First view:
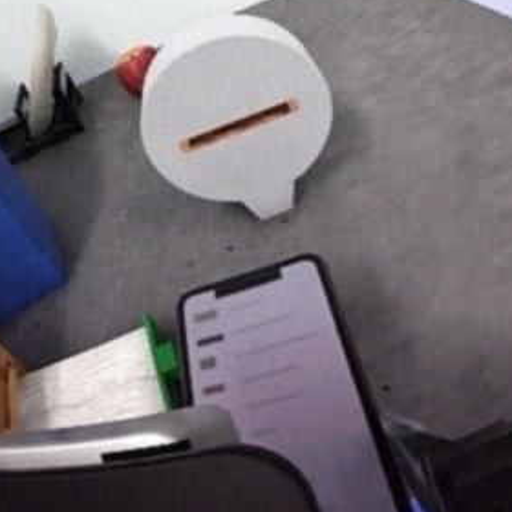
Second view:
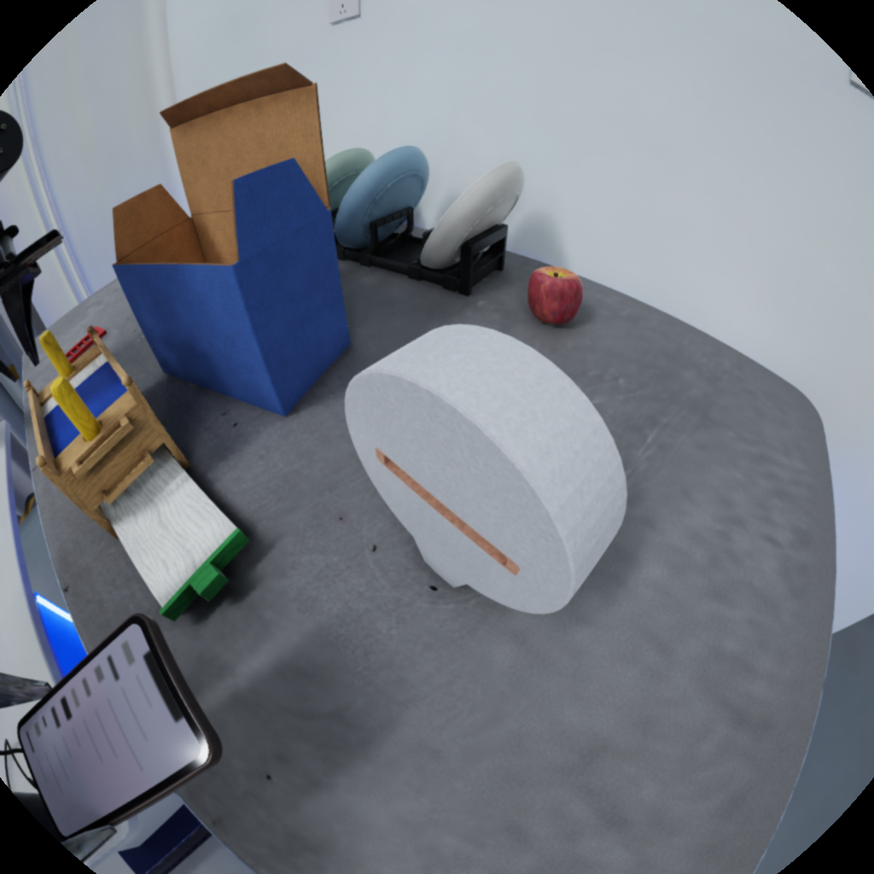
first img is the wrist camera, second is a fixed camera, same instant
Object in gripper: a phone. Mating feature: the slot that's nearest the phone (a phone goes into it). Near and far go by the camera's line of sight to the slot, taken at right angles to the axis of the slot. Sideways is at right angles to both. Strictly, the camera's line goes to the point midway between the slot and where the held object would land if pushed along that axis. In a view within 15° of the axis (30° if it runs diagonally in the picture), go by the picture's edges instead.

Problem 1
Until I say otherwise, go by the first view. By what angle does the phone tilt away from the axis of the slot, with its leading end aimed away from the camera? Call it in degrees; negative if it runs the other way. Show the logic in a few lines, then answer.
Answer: If it were straight, the phone would be seen about 49° from end-on
It's seen about 54° from end-on
Its tail end leans 54 - 49 = 5° away from the camera, so its leading end points towards the camera
Answer: -5

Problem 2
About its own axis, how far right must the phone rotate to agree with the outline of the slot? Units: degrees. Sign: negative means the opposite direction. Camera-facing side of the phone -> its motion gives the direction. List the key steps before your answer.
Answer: Across its leading end, its midline runs from [185, 294] to [312, 253]
Matched to the slot, that would run from [186, 294] to [312, 253]
So it's rolled about 0°
Answer: 0
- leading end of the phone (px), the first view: [247, 275]
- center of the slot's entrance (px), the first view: [238, 126]
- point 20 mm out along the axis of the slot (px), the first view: [242, 140]
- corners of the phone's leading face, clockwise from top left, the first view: [182, 290], [310, 248], [314, 257], [189, 298]
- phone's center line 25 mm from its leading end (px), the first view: [256, 315]
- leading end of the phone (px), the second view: [180, 677]
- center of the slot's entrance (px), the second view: [440, 508]
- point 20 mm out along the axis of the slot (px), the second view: [410, 535]
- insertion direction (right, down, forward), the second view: [0.70, -0.55, 0.46]
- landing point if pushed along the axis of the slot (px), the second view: [418, 485]
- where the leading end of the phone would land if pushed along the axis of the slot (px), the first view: [218, 129]

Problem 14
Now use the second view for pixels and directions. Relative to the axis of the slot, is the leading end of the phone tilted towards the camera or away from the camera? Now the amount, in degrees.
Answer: 5° towards

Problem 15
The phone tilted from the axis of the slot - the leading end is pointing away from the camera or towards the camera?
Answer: towards

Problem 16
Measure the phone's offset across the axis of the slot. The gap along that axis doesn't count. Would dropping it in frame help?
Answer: Yes

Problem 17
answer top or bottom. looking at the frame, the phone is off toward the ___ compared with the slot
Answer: top
